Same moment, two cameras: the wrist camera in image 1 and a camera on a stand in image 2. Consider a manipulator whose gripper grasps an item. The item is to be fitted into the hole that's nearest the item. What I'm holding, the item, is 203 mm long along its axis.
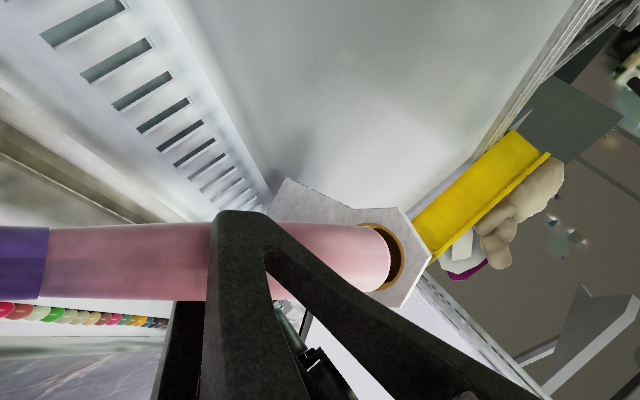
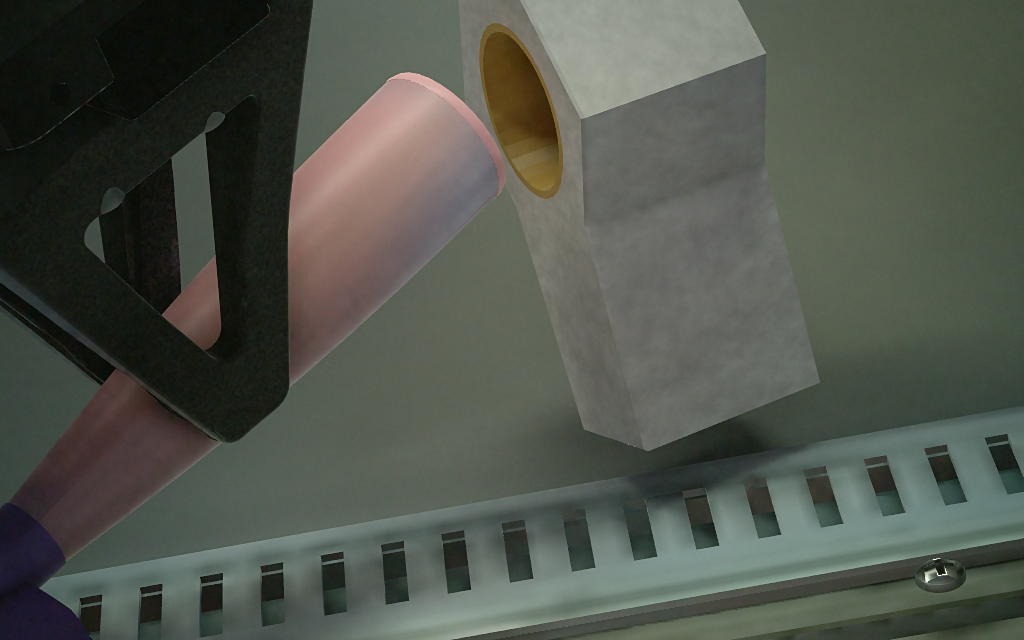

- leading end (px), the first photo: [364, 257]
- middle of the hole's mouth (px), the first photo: [370, 255]
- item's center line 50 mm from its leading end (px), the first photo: [272, 265]
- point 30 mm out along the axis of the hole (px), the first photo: [352, 257]
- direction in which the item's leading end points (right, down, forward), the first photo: [0.69, 0.08, 0.72]
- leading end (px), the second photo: [452, 131]
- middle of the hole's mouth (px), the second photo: [520, 111]
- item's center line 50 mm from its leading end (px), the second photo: [255, 307]
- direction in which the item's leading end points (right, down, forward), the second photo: [0.65, -0.61, 0.44]
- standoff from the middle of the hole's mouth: 13.2 mm
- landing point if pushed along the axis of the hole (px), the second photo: [519, 108]
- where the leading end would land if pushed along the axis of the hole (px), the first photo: [371, 256]
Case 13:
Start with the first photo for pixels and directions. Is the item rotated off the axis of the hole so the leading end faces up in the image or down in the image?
up
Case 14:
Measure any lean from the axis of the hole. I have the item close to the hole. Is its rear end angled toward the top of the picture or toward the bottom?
Bottom
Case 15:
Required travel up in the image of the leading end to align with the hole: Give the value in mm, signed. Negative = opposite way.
0.2
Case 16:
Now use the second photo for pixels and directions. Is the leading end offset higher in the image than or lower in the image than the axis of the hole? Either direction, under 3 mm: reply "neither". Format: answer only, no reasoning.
neither
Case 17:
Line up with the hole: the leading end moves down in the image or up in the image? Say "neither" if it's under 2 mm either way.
neither
